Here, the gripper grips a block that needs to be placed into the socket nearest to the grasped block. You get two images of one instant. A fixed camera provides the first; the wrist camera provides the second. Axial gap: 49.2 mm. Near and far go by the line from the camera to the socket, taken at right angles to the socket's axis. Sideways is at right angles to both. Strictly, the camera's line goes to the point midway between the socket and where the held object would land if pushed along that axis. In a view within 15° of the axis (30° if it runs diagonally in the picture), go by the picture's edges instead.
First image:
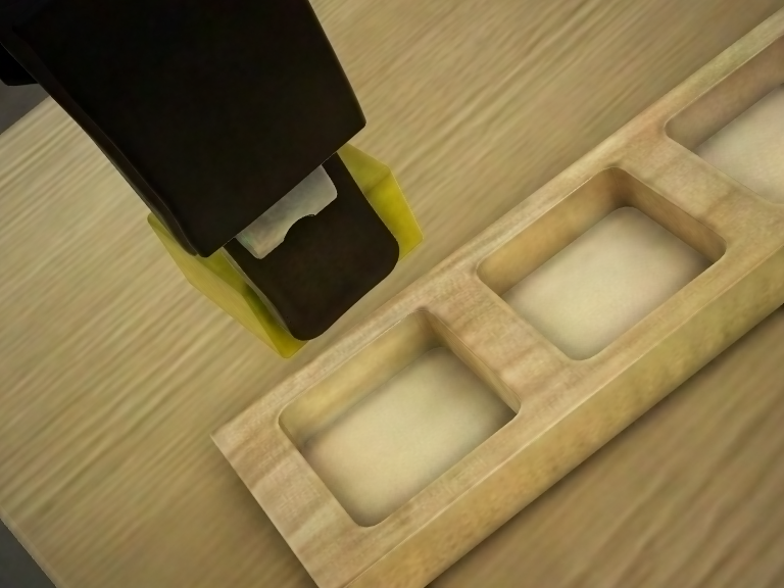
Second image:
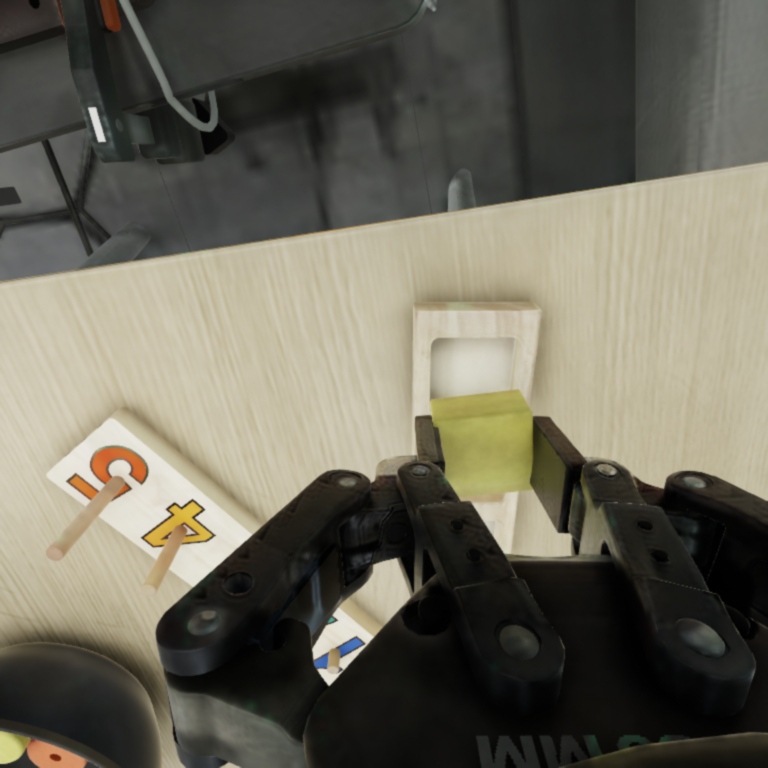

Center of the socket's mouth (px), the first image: (395, 411)
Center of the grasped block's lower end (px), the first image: (305, 263)
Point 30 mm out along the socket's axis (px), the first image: (335, 311)
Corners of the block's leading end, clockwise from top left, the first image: (188, 284), (320, 173), (428, 240), (288, 364)
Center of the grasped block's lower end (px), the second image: (477, 431)
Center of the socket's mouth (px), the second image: (473, 378)
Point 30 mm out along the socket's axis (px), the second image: (486, 409)
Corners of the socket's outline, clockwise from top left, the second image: (431, 337), (522, 337), (513, 415), (428, 416)
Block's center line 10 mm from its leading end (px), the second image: (481, 446)
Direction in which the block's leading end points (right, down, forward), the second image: [0.02, -0.42, 0.91]
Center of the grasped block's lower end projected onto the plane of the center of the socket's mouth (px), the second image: (457, 375)
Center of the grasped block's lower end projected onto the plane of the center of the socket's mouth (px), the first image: (408, 436)
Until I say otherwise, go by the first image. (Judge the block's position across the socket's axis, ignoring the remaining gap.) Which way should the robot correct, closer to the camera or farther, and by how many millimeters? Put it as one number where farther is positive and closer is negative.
+7.5 mm
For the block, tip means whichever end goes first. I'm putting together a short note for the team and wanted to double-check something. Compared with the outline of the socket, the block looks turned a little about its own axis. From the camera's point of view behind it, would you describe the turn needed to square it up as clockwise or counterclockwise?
Clockwise
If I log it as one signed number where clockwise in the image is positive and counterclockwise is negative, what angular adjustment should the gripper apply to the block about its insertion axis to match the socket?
8°
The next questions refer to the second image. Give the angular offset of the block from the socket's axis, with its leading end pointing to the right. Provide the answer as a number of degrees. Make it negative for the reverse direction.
1
